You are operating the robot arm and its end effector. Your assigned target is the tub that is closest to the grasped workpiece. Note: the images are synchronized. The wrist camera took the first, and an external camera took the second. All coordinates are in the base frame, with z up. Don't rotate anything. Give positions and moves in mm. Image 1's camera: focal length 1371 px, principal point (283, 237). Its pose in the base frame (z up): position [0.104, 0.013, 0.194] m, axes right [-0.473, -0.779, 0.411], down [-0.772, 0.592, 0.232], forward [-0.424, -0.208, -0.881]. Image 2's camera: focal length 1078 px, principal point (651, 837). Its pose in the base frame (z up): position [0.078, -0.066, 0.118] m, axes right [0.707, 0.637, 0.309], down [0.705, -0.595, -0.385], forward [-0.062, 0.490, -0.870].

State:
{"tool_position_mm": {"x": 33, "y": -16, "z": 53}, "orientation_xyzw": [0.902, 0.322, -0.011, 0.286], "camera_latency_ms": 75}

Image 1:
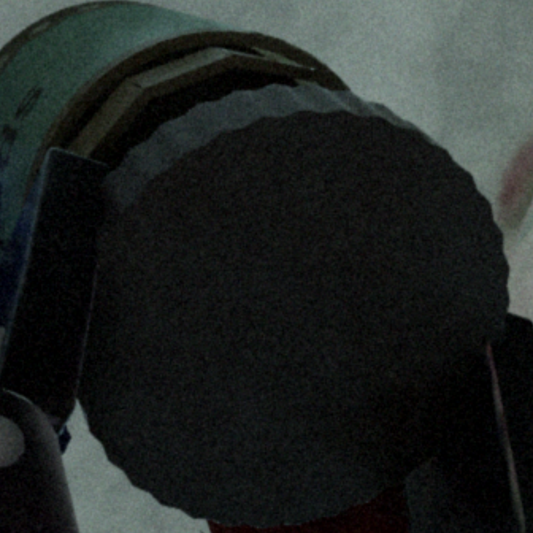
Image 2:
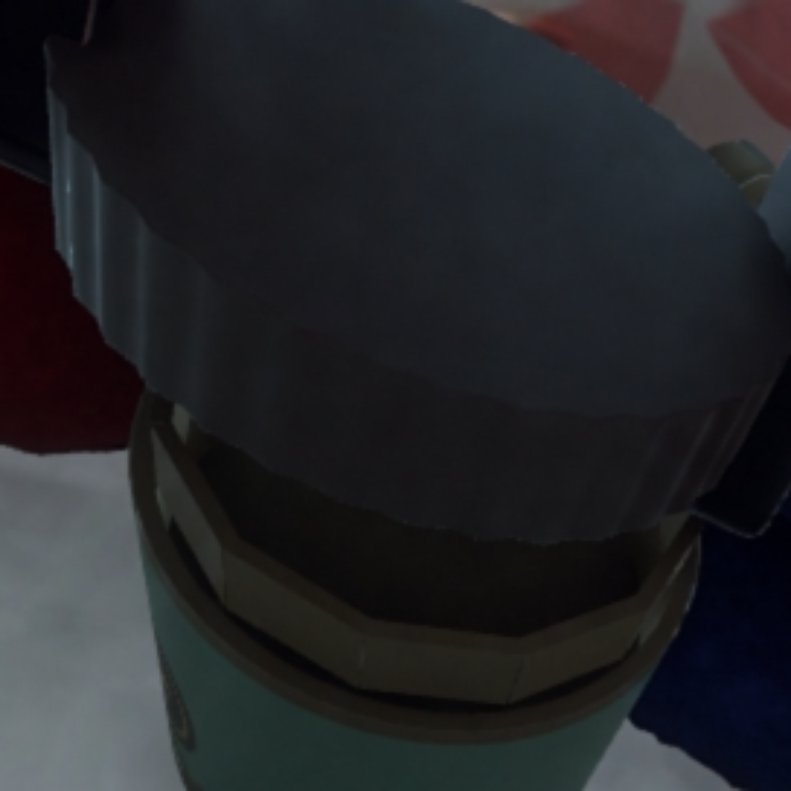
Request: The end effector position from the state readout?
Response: {"x": 33, "y": -16, "z": 53}
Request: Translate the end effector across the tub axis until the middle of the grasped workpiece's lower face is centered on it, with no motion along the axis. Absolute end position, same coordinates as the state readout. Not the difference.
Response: {"x": 38, "y": -18, "z": 53}
